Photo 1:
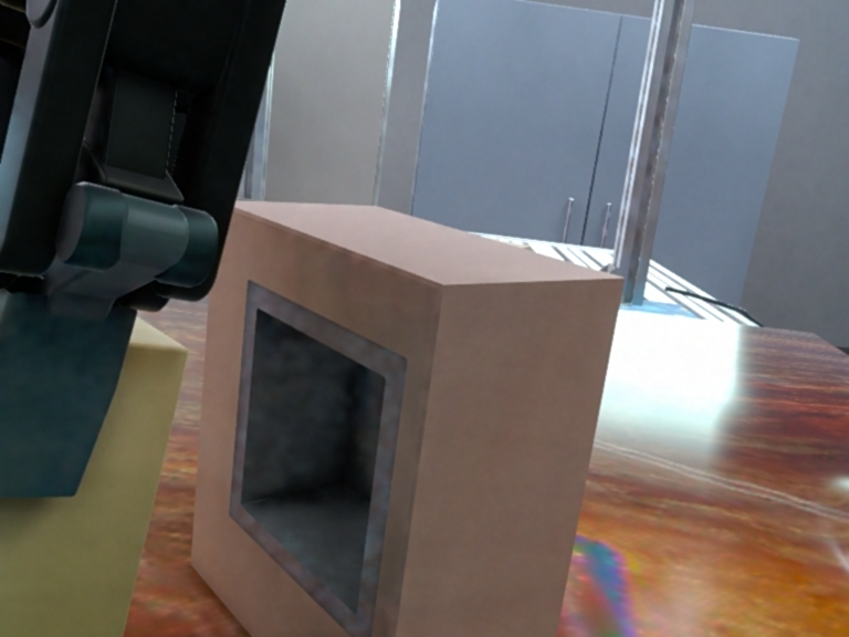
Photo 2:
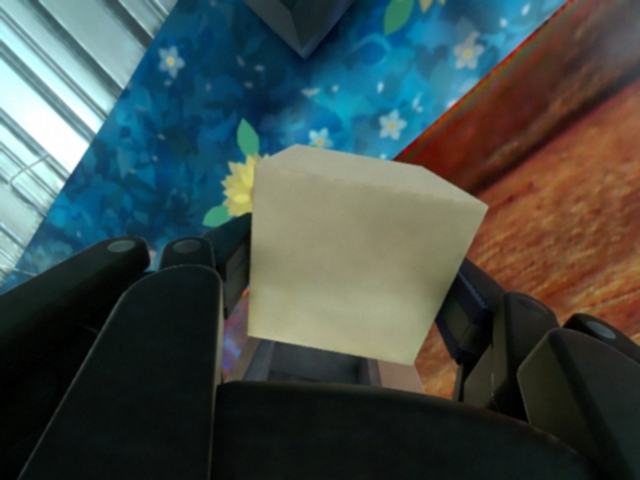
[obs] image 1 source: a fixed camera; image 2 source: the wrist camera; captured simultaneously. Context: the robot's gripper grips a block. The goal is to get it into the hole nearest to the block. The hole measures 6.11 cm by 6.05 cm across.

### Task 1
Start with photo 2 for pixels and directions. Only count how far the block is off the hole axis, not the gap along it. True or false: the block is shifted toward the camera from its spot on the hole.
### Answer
True
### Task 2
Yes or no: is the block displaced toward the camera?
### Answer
Yes
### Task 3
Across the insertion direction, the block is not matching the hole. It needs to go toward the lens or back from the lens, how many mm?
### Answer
Back from the lens, 11 mm.
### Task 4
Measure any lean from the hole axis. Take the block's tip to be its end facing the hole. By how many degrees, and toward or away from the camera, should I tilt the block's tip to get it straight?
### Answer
11 degrees, toward the camera.
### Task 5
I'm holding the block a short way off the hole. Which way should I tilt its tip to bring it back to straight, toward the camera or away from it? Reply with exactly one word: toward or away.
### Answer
toward
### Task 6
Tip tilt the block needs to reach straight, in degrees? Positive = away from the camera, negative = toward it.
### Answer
-11°
